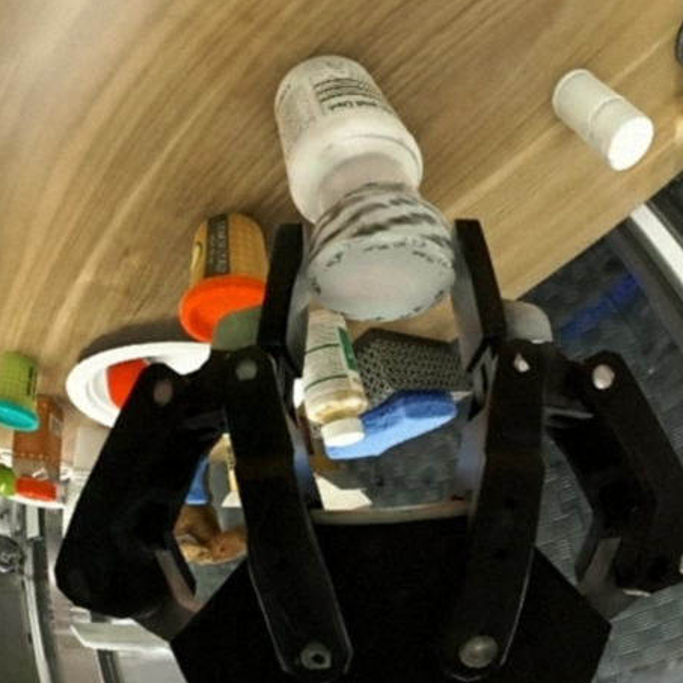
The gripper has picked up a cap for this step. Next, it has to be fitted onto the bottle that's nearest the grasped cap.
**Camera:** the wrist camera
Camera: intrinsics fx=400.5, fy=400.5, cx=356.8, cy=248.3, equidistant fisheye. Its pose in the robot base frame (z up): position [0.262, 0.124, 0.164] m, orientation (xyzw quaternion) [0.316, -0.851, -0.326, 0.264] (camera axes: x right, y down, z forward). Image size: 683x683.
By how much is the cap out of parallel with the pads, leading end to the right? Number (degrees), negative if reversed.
0.9
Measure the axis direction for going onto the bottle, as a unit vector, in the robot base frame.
[0.00, 0.00, -1.00]
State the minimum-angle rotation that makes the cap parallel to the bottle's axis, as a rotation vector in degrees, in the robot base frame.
[12, -9, 0]
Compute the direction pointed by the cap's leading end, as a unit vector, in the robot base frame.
[-0.15, -0.20, -0.97]
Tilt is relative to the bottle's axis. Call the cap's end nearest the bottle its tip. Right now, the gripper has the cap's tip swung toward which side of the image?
Right
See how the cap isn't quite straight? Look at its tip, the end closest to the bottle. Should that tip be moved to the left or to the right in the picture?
Left
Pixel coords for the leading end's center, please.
(380, 237)
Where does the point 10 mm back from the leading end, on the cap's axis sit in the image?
(381, 265)
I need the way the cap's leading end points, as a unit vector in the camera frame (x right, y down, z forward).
[0.01, -0.76, 0.65]
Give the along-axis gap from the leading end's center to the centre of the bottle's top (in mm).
7.0
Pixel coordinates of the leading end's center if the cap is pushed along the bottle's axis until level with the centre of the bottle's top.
(374, 221)
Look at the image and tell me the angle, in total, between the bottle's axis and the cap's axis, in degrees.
14.6
